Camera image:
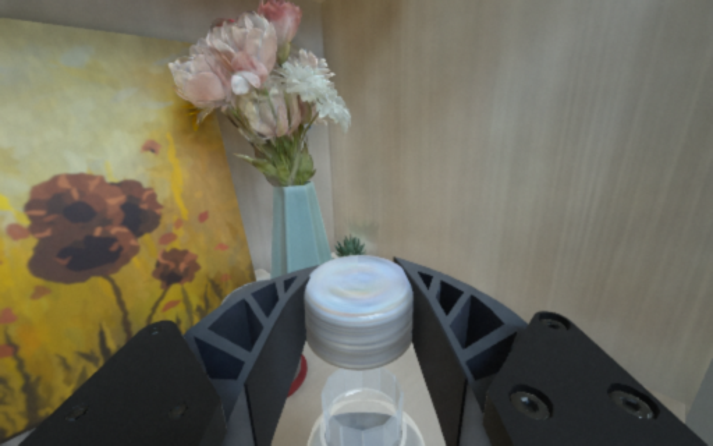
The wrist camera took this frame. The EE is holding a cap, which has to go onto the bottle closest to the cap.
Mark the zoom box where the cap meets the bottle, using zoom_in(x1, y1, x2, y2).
zoom_in(270, 206, 510, 446)
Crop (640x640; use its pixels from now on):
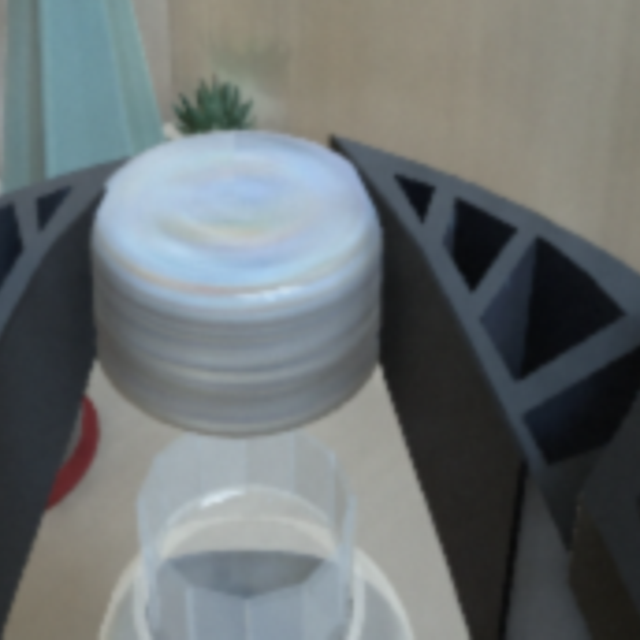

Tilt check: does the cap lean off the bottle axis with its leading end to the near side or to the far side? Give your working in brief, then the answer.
If it were straight, the cap would be seen about 52° from end-on
It's seen about 48° from end-on
Its rear end leans 52 - 48 = 4° to the near side, so its leading end points to the far side
Answer: far side

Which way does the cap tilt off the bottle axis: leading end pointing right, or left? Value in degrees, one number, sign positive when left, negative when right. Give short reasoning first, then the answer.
Leading end at (238, 319)
20 mm back along its center line: (236, 201)
If it were straight, that would be at (234, 195)
The difference has a component of 1.8 px right
At about 7.48 px/mm, that's 1.8 / 7.48 = 0.2 mm
Its rear end leans asin(0.2 / 20) = 1° that way, so its leading end points left
Answer: 1

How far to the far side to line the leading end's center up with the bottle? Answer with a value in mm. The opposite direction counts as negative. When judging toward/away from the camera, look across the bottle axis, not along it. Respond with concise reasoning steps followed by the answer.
Leading end at (238, 319), bottle at (245, 498)
Gap along the axis ≈ 36.8 mm
Pushed straight on, it lands at (246, 513)
Its miss has a component of 14.7 px to the near side
Scale that way ≈ 5.52 px/mm
Offset = 14.7 / 5.52 = 2.7 mm
Answer: 2.7

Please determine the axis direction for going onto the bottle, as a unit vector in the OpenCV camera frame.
[0.04, 0.95, 0.32]

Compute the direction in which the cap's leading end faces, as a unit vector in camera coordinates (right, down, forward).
[0.02, 0.92, 0.39]

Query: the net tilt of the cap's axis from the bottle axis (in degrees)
4
